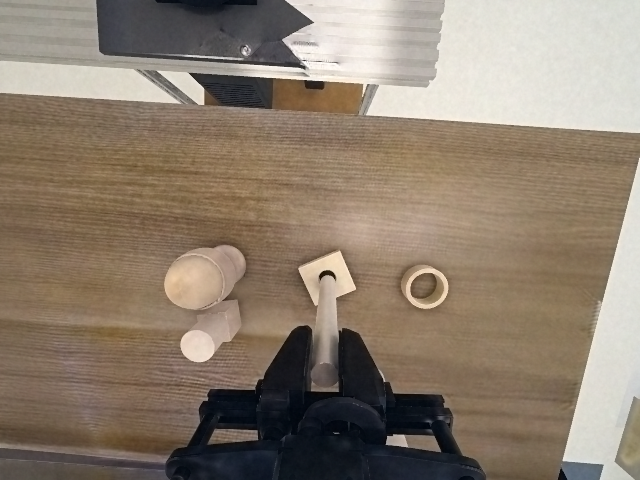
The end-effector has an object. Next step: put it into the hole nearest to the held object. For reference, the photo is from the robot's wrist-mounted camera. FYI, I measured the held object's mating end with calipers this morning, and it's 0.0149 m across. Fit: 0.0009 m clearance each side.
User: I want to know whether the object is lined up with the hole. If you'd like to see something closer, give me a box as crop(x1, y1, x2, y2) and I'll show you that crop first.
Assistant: crop(280, 250, 380, 350)
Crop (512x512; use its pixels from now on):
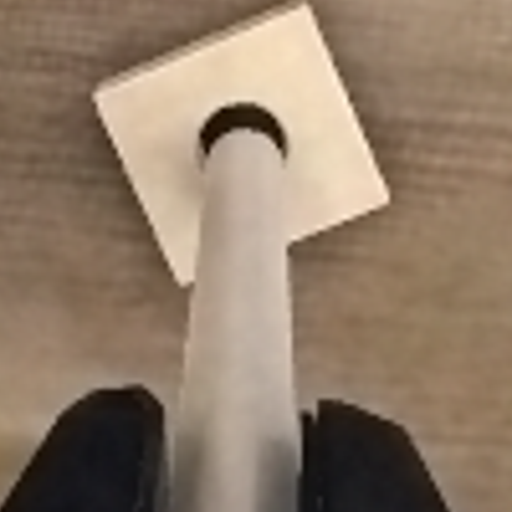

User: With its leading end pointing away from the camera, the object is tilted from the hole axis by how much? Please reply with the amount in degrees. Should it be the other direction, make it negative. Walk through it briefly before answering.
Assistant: If it were straight, the object would be seen about 19° from end-on
It's seen about 22° from end-on
Its rear end leans 22 - 19 = 3° away from the camera, so its leading end points towards the camera
Final answer: -3

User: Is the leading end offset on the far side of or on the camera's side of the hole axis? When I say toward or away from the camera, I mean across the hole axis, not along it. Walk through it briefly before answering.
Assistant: Leading end at [244, 165], hole at [241, 146]
Gap along the axis ≈ 0.8 mm
Pushed straight in, it lands at [244, 163]
Its miss has a component of 17.4 px away from the camera
Scale that way ≈ 4.95 px/mm
Offset = 17.4 / 4.95 = 3.5 mm
Final answer: Far side

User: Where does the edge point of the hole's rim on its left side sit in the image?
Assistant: [197, 147]

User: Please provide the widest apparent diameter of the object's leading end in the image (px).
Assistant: 76 px

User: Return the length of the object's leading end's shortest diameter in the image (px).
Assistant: 71 px

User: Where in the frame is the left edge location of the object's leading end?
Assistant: [206, 165]

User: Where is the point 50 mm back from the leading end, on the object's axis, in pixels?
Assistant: [244, 291]

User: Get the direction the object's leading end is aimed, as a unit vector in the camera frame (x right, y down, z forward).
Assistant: [0.03, -0.21, 0.98]

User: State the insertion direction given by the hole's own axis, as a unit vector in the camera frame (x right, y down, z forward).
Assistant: [0.02, -0.14, 0.99]

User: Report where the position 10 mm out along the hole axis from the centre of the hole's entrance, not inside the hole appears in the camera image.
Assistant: [242, 163]

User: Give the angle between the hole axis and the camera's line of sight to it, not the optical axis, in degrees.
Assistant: 18°

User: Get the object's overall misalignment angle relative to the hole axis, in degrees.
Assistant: 4°

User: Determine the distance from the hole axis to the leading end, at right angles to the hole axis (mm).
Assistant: 3.5 mm
